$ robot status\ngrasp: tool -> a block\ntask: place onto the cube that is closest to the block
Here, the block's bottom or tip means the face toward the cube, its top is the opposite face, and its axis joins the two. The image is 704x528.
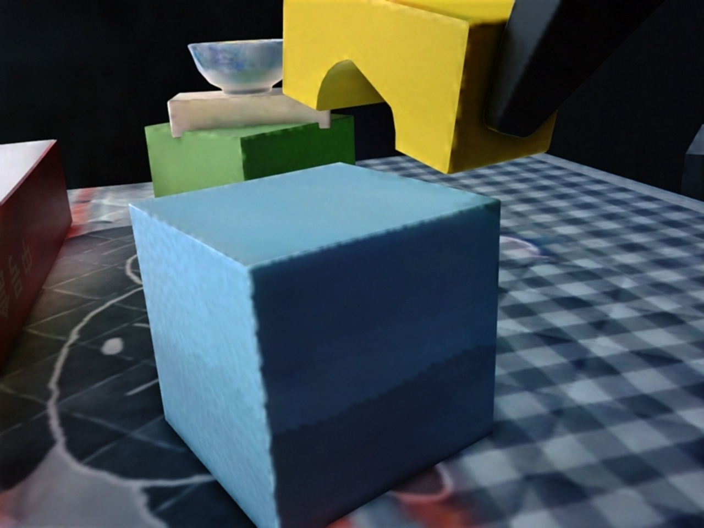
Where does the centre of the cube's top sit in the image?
(306, 199)

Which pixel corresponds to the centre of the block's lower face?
(403, 121)

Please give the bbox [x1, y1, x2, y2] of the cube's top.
[125, 160, 503, 268]

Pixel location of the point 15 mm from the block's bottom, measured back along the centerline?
(411, 52)

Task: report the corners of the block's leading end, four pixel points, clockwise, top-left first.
(280, 94), (374, 83), (550, 153), (446, 177)

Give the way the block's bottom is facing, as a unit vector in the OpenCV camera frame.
[-0.06, 0.87, 0.49]

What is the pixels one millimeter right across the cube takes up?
4.5

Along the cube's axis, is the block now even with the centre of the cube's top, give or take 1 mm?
No

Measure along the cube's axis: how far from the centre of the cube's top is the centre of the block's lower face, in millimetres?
15.0 mm

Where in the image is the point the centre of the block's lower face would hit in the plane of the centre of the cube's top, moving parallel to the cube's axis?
(404, 186)

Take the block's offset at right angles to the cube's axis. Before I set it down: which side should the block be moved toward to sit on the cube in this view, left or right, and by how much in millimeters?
Left, 22.5 millimeters

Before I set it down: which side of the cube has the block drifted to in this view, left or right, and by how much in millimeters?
Right, 22.5 millimeters

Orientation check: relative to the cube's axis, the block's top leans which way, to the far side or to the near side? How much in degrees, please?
Near side, 9.4°

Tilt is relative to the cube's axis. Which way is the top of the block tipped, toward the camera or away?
toward

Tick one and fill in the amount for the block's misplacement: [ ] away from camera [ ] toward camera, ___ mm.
Away from camera, 8.0 mm
